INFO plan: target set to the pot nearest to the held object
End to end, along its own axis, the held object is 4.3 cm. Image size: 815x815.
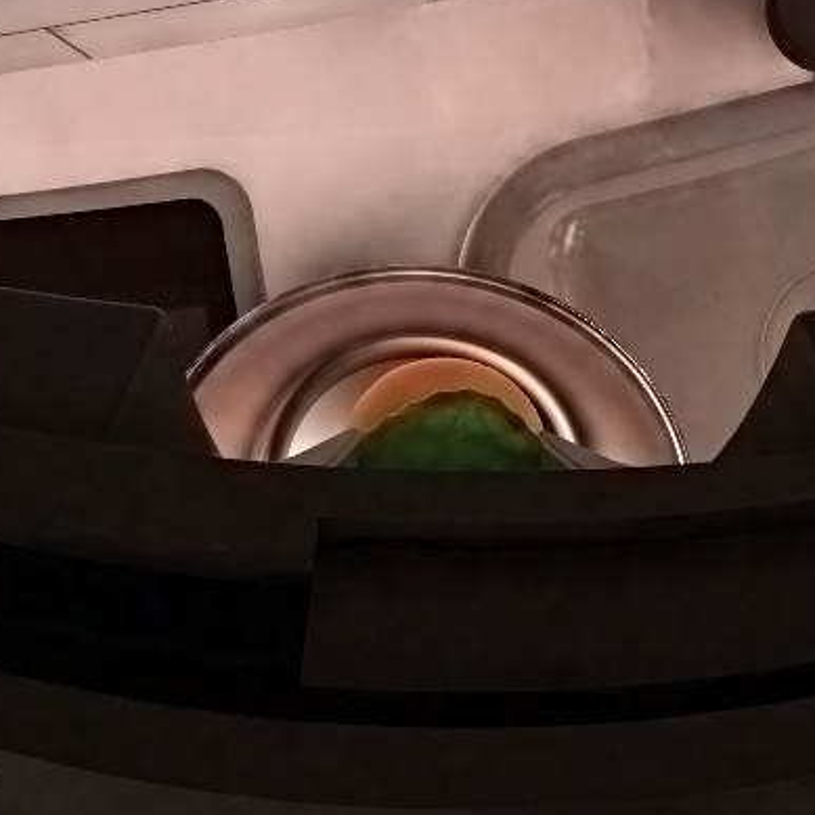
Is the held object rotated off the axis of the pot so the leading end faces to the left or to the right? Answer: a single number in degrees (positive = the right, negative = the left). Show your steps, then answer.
Leading end at (444,447)
20 mm back along its center line: (444,465)
If it were straight, that would be at (446,467)
The difference has a component of 2.3 px to the left
At about 5.88 px/mm, that's 2.3 / 5.88 = 0.4 mm
Its tail end leans asin(0.4 / 20) = 1° that way, so its leading end points to the right
Answer: 1
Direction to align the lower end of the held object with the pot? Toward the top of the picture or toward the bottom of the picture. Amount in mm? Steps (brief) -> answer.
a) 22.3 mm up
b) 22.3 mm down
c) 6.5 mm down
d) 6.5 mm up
Leading end at (444,447), pot at (416,529)
Gap along the axis ≈ 18.7 mm
Pushed straight in, it lands at (442,432)
Its miss has a component of 97.7 px toward the top of the picture
Scale that way ≈ 4.39 px/mm
Offset = 97.7 / 4.39 = 22.3 mm
Answer: b
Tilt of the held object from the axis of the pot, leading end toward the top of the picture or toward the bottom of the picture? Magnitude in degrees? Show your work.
Leading end at (444,447)
20 mm back along its center line: (444,465)
If it were straight, that would be at (446,467)
The difference has a component of 2.1 px toward the top of the picture
At about 5.44 px/mm, that's 2.1 / 5.44 = 0.4 mm
Its tail end leans asin(0.4 / 20) = 1° that way, so its leading end points toward the bottom of the picture
Answer: Down, 1 degree
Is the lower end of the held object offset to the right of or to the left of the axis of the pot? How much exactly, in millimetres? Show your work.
Leading end at (444,447), pot at (416,529)
Gap along the axis ≈ 18.7 mm
Pushed straight in, it lands at (442,432)
Its miss has a component of 26.0 px to the right
Scale that way ≈ 4.79 px/mm
Offset = 26.0 / 4.79 = 5.4 mm
Answer: Right, 5.4 mm
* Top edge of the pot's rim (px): (416,273)
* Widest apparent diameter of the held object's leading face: 193 px
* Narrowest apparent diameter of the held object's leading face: 178 px
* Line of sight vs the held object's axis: 9 degrees
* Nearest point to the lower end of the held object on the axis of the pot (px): (415,553)
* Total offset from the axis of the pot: 22.9 mm
